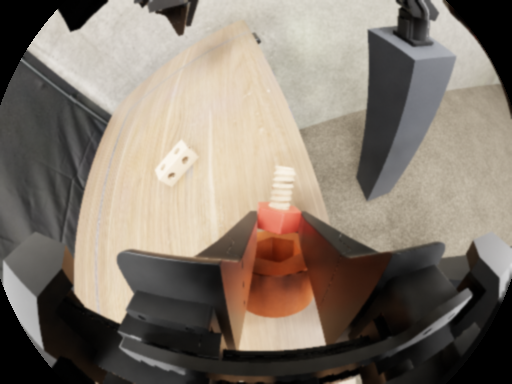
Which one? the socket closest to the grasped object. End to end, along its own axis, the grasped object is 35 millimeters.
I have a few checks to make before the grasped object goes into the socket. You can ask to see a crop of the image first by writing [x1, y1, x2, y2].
[220, 170, 360, 310]
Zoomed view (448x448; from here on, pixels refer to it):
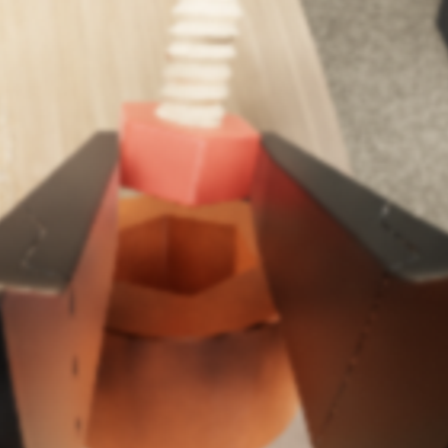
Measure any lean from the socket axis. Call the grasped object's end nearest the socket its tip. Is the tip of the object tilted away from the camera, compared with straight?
No
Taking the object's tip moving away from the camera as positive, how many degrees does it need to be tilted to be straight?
4°
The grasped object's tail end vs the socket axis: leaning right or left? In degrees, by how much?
right, 10°
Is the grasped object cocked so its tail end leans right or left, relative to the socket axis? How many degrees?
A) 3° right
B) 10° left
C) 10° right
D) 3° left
C
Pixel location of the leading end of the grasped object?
(177, 180)
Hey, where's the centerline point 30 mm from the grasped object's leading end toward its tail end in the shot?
(205, 19)
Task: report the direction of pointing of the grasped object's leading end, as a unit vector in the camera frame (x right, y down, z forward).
[-0.14, 0.98, 0.16]
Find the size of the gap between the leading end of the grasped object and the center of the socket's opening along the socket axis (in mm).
14.8 mm
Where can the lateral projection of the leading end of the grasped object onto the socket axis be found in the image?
(176, 180)
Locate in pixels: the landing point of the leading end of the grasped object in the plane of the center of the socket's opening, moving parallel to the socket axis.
(177, 249)
